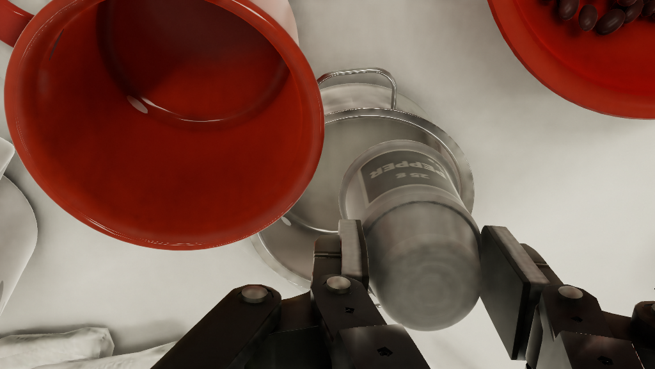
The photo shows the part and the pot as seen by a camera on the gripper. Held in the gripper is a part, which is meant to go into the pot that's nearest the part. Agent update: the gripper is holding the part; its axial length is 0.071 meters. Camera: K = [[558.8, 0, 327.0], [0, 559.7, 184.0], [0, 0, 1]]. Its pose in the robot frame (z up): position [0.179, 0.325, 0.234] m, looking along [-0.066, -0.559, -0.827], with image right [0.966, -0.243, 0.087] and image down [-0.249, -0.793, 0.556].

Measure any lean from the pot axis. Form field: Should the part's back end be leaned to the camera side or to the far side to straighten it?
The back end should be leaned 15° to the far side.
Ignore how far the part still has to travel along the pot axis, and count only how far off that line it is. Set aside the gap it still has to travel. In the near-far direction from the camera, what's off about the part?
It's too near the camera.
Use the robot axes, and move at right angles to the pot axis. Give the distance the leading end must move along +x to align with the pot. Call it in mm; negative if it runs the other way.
-16.0
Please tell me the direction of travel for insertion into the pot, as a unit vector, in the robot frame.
[0.00, 0.00, -1.00]
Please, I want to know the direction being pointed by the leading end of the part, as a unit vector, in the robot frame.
[0.02, -0.26, -0.97]
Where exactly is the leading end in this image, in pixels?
[398, 196]
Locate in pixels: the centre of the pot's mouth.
[360, 212]
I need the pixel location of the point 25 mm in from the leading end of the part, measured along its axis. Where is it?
[407, 222]
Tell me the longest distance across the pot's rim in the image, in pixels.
213
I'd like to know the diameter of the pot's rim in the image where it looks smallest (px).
169
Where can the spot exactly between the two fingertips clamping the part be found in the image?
[417, 252]
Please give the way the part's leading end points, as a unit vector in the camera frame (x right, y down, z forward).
[-0.01, -0.34, 0.94]
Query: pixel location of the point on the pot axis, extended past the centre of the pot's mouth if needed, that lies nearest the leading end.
[366, 235]
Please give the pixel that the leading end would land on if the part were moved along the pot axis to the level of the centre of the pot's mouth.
[391, 174]
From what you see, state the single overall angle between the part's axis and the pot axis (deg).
15
